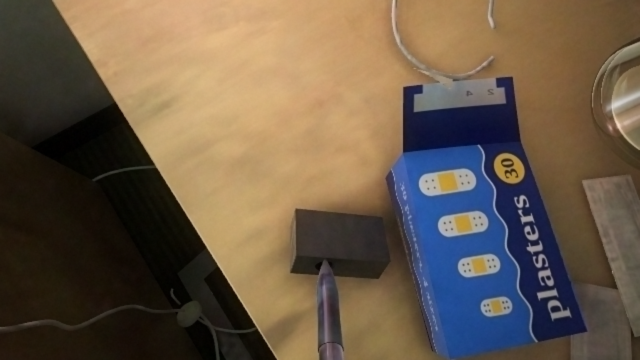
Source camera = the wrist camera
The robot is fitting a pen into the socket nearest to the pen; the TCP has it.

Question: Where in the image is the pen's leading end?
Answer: (325, 260)
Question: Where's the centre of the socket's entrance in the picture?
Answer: (324, 266)
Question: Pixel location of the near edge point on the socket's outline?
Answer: (324, 261)
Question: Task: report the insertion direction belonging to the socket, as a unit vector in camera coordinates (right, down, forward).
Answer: [-0.05, -0.75, 0.66]
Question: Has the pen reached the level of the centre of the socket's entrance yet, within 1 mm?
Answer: yes
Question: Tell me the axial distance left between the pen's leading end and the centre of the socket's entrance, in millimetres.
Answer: 0.8
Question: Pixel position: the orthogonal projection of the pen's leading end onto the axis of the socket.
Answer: (324, 267)
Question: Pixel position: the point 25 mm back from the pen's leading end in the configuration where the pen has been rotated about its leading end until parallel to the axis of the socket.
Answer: (328, 309)
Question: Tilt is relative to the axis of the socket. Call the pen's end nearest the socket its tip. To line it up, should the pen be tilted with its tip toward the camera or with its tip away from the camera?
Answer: Tilt it 17.2° with its tip toward the camera.
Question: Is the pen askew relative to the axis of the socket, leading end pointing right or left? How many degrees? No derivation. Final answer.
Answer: 0.4 degrees right
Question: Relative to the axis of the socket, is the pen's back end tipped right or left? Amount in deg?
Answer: 0.4 degrees left
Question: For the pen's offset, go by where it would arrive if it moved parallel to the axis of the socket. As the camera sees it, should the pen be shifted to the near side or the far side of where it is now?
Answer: the far side
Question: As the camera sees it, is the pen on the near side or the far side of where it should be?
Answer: the near side
